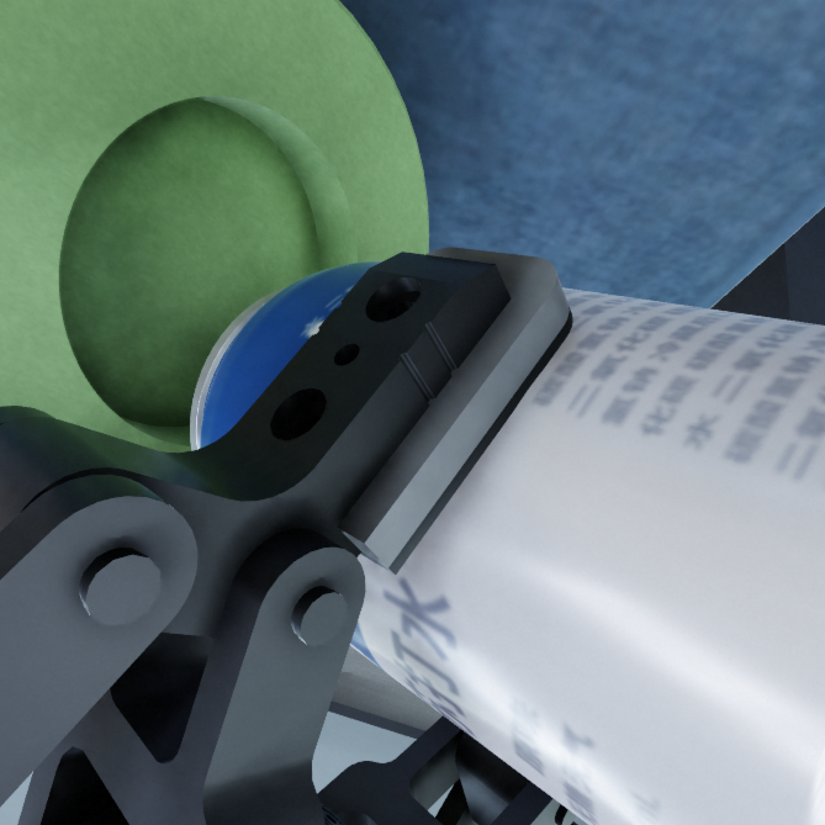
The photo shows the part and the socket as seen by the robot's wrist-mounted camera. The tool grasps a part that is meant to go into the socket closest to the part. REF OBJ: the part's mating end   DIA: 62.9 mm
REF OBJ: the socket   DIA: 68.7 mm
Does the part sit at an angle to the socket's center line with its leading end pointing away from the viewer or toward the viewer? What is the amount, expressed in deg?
3.6° away

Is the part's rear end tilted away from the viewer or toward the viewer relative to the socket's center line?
Toward

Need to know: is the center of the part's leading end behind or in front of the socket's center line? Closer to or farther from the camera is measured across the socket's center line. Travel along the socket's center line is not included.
Behind

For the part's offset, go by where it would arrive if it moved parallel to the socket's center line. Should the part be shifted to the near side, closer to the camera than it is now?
Yes

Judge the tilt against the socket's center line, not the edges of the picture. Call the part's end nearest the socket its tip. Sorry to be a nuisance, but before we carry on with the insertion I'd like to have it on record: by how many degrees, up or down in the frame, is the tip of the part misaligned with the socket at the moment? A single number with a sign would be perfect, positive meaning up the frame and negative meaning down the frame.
-1.5°
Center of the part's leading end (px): [305, 411]
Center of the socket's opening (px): [233, 286]
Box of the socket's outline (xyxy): [60, 96, 357, 446]
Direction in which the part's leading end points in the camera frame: [-0.67, -0.28, 0.68]
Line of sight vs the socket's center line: 34.9°
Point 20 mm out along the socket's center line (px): [295, 304]
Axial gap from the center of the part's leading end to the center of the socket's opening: 14.7 mm
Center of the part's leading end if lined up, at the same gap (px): [277, 299]
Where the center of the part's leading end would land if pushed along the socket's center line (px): [263, 392]
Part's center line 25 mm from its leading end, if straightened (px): [390, 450]
